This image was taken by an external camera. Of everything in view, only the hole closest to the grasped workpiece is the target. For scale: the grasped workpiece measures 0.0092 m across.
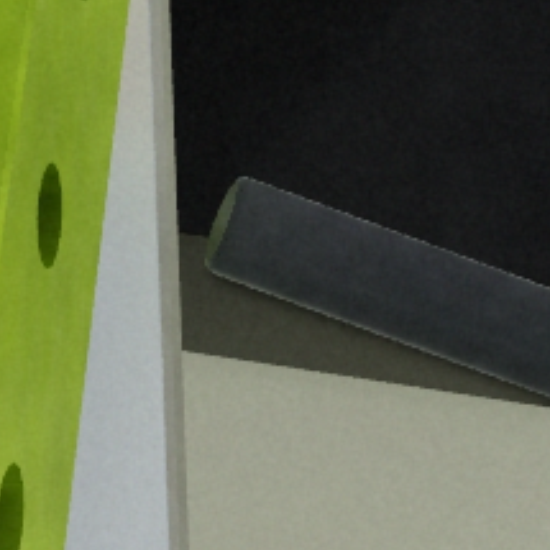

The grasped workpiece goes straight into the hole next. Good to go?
No. Swing the grasped workpiece's back end 18 degrees toward the top of the picture and 18 degrees nearer to the camera, pivoting on its leading end. Then guide it straight in.
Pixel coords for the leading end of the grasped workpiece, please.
[221, 221]
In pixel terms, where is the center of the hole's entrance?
[50, 215]
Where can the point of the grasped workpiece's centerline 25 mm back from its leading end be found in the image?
[485, 318]
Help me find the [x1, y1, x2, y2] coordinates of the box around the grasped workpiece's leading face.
[202, 173, 240, 270]
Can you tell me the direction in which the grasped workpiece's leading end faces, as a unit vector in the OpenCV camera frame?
[-0.94, -0.34, 0.01]
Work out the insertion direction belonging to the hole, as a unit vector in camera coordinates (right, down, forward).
[-0.95, -0.03, 0.30]
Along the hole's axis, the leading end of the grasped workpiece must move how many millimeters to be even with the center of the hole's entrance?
15.6 mm
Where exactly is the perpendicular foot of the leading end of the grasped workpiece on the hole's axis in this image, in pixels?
[220, 222]
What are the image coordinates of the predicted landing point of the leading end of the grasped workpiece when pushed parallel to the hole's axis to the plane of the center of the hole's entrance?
[50, 214]
